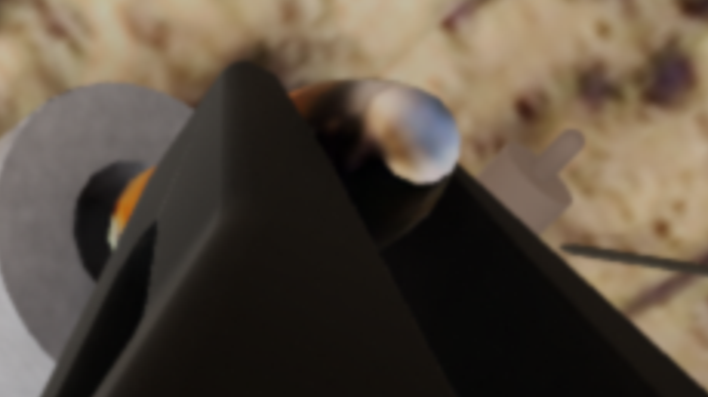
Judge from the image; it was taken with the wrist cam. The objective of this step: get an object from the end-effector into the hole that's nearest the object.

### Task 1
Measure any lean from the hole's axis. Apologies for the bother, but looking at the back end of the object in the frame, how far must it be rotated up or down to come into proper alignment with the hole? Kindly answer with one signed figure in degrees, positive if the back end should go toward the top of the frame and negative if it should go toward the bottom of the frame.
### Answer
+2°

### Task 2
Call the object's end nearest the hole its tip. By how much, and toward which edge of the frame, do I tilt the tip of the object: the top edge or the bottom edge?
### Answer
2° toward the bottom edge

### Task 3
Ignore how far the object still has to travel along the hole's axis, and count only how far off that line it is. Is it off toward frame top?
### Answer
No

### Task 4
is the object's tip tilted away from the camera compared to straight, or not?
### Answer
yes

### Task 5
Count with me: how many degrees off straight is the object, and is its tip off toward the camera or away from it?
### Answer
13 degrees, away from the camera.

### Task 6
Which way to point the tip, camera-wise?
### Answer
Toward the camera.
